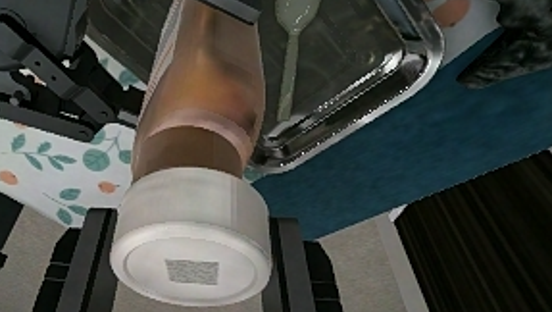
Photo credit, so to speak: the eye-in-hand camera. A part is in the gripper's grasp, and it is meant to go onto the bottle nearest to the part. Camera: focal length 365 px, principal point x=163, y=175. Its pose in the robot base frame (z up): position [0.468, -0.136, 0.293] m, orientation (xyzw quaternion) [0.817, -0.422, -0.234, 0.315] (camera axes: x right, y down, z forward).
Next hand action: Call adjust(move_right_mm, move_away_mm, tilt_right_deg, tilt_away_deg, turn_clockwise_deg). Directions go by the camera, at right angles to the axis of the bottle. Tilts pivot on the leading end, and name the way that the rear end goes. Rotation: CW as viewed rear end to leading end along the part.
adjust(-2.6, 7.6, -1, -2, 0)

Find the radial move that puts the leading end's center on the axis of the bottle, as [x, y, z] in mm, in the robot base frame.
[-7.8, -1.9, 0.0]

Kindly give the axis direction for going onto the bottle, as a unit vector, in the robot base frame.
[0.00, 0.00, -1.00]

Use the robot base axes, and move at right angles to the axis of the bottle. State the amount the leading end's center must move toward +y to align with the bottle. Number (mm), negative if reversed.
-1.9

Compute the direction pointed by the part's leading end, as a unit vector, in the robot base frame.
[0.02, 0.03, -1.00]
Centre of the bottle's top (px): x=185, y=207
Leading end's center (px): x=192, y=216
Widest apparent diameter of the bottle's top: 117 px
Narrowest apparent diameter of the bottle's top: 74 px
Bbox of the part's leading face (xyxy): [120, 166, 268, 254]
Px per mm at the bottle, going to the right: 3.2
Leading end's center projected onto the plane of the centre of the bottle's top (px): x=194, y=191
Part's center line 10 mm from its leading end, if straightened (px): x=190, y=246
